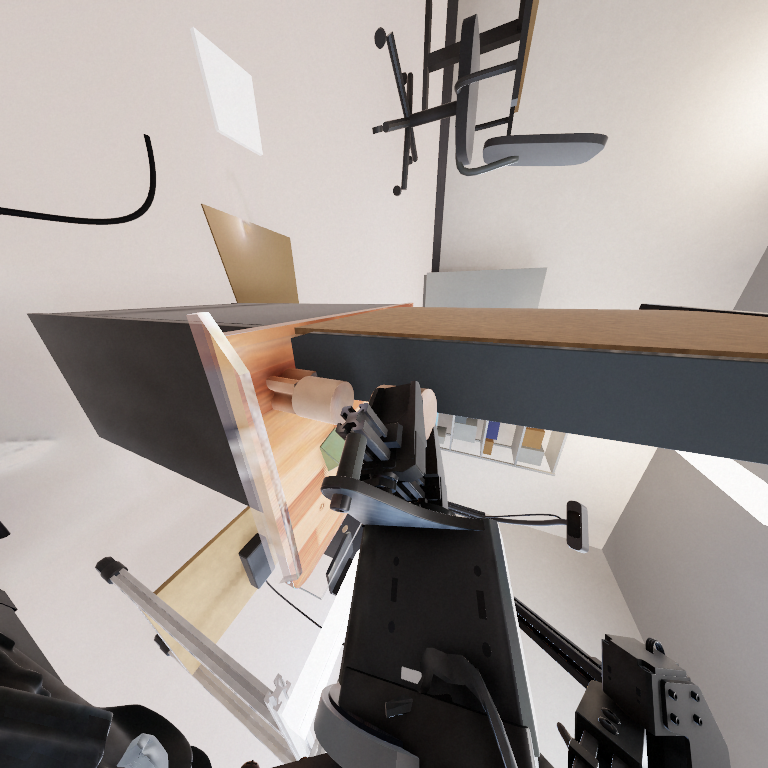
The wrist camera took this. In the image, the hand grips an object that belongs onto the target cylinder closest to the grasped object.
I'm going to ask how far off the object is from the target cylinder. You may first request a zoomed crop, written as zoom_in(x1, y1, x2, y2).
zoom_in(290, 310, 450, 470)
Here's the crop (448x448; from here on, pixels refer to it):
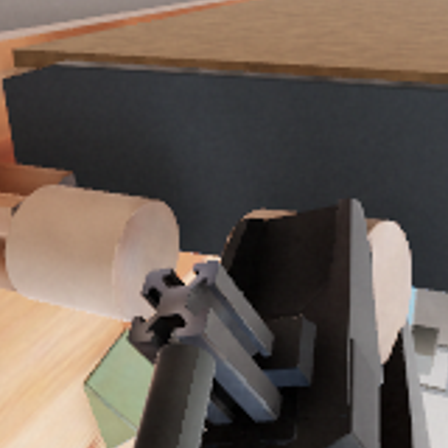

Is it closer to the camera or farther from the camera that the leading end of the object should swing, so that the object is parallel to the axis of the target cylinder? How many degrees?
closer, 14.9°

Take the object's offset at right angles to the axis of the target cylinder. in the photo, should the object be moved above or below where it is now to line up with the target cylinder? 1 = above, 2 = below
2
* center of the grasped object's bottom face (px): (258, 273)
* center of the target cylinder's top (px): (149, 261)
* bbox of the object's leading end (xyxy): [216, 209, 293, 338]
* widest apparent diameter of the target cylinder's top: 126 px
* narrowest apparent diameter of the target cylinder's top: 63 px
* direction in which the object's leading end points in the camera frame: [-0.81, -0.07, 0.58]
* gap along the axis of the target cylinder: 27.5 mm
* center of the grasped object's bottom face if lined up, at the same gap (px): (256, 281)
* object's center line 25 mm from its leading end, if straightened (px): (369, 294)
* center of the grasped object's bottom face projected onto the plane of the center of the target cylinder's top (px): (150, 254)
